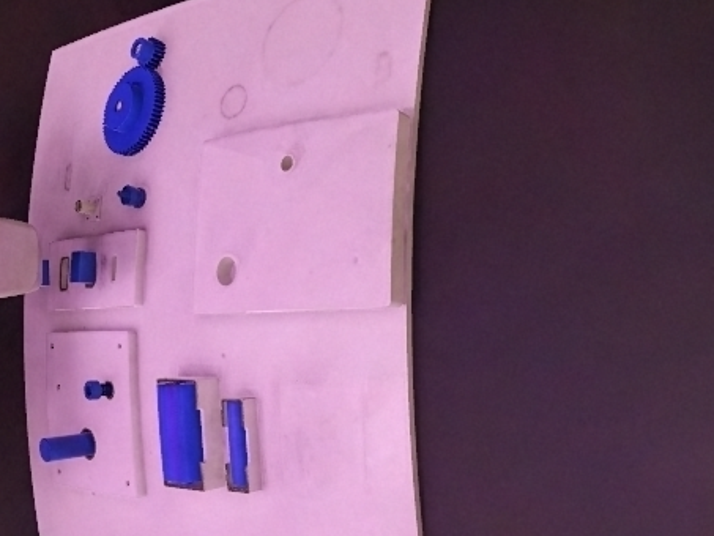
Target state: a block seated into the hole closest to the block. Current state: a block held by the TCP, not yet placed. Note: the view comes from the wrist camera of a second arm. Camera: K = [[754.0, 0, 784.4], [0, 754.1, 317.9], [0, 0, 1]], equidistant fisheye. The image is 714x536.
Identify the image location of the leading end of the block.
[47, 272]
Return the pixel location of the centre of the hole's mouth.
[64, 273]
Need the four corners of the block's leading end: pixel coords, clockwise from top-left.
[44, 260], [48, 259], [50, 285], [45, 286]
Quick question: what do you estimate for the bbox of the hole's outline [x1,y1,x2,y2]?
[60, 258, 67, 288]
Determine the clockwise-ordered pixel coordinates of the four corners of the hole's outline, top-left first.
[61, 259], [67, 258], [66, 288], [60, 288]
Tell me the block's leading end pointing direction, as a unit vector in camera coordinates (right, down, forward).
[0.02, -0.07, 1.00]
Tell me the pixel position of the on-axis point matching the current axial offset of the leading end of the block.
[47, 272]
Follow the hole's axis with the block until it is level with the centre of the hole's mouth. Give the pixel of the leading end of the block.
[63, 274]
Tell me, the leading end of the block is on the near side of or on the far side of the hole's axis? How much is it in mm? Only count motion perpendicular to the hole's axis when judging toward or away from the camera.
Can't tell exactly from this view: somewhere between 3 mm to the near side and 7 mm to the far side. I'd look again from closer, or from another side.
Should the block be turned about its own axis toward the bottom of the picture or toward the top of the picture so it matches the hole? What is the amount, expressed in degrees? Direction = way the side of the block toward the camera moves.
Can't tell exactly from this view: probably between 4.0 degrees up and 25.0 degrees down. A closer look or another angle would help.
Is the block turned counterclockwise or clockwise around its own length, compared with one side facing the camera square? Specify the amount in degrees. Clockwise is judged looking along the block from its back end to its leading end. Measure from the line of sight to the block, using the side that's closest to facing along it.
Hard to tell from this view: somewhere between 11.0 degrees clockwise and 18.0 degrees counterclockwise. I'd look again from closer, or from another side.
